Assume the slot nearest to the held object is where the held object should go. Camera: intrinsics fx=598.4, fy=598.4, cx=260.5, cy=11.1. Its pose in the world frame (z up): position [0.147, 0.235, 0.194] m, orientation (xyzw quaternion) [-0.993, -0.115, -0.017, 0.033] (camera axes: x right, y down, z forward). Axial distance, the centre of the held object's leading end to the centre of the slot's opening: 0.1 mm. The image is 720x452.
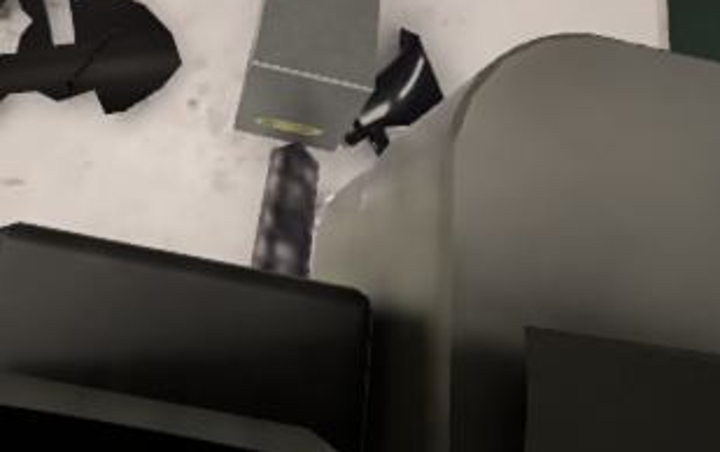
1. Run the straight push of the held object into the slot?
Not yet. Tilt the held object's back end 4° closer to the camera, pivoting on its leading end. Move the held object 1.8 mm left and 6.7 mm closer to the camera. Then slide it straight in.

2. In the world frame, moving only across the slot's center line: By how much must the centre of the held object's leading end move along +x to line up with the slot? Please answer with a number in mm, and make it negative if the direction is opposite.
-2.7

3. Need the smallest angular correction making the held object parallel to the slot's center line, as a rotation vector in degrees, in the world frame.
[-4, -1, -1]

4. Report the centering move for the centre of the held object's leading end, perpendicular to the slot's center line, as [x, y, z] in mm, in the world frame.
[-2.7, 3.5, 5.3]

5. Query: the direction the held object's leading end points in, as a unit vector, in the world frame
[-0.02, 0.88, -0.48]
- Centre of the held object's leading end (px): x=295, y=141
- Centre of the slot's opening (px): x=289, y=126
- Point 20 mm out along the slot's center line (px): x=276, y=213
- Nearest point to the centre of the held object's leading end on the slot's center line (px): x=289, y=126
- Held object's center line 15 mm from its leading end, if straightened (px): x=286, y=203
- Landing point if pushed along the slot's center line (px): x=295, y=140
